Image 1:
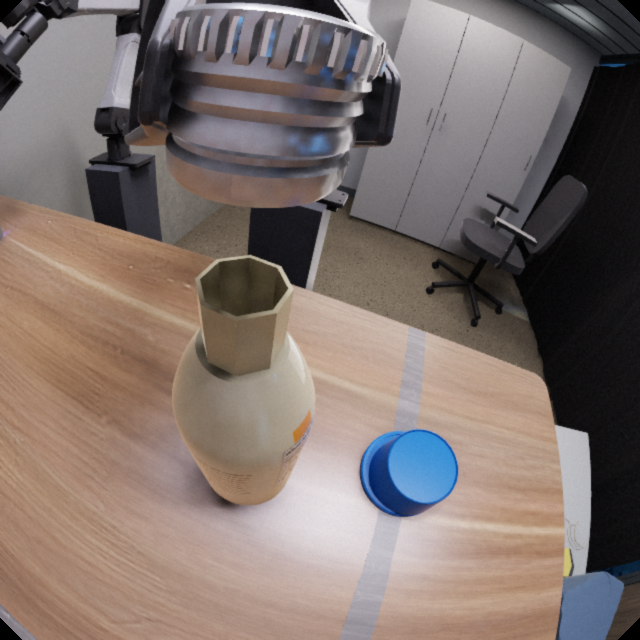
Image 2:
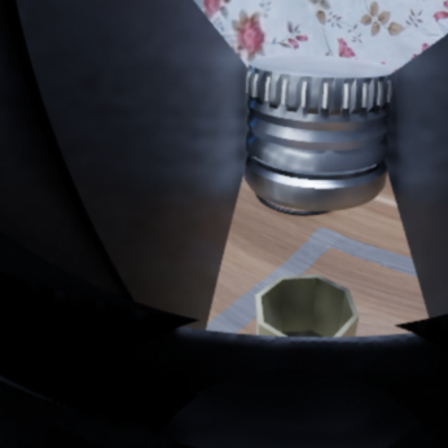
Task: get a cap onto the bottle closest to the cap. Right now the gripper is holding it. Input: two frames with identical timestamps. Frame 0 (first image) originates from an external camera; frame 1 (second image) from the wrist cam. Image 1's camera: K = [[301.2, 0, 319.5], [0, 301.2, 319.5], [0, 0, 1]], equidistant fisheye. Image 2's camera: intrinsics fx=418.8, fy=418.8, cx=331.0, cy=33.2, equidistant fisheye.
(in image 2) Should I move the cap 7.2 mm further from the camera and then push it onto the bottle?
No. That move goes the wrong way. Swing the cap's top 7.1 degrees nearer to the camera, pivoting on its leading end. Shift the cap 7.2 mm nearer to the camera. Then push it straight on.
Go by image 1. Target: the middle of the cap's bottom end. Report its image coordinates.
(255, 164)
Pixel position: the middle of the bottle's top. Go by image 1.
(243, 283)
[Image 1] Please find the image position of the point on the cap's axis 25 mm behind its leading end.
(280, 34)
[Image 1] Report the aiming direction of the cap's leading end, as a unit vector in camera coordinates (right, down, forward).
[-0.24, 0.59, 0.77]
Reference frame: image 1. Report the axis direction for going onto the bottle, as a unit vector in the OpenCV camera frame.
[-0.20, 0.68, 0.71]
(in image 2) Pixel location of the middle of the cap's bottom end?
(314, 181)
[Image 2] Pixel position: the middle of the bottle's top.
(306, 306)
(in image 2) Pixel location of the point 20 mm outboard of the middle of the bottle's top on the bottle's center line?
(310, 252)
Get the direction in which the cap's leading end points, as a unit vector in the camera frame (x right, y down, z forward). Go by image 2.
[-0.06, 1.00, 0.05]
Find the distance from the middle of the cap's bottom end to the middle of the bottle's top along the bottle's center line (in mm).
36.1 mm
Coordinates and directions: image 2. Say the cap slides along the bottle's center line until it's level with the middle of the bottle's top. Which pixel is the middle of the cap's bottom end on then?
(306, 288)
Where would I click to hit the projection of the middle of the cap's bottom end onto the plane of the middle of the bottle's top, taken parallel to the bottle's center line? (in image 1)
(245, 301)
